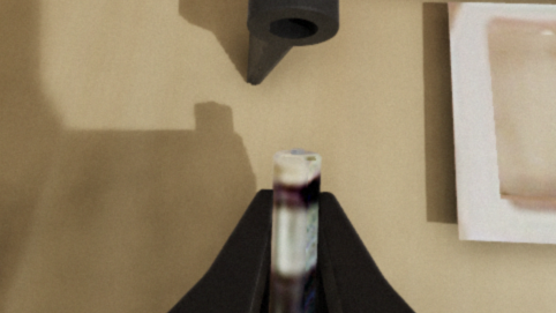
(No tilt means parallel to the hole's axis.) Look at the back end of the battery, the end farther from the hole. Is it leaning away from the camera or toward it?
Away

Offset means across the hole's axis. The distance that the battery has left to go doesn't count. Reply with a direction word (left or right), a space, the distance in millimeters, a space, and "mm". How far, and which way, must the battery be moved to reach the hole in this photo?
left 1.5 mm

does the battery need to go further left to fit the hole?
yes
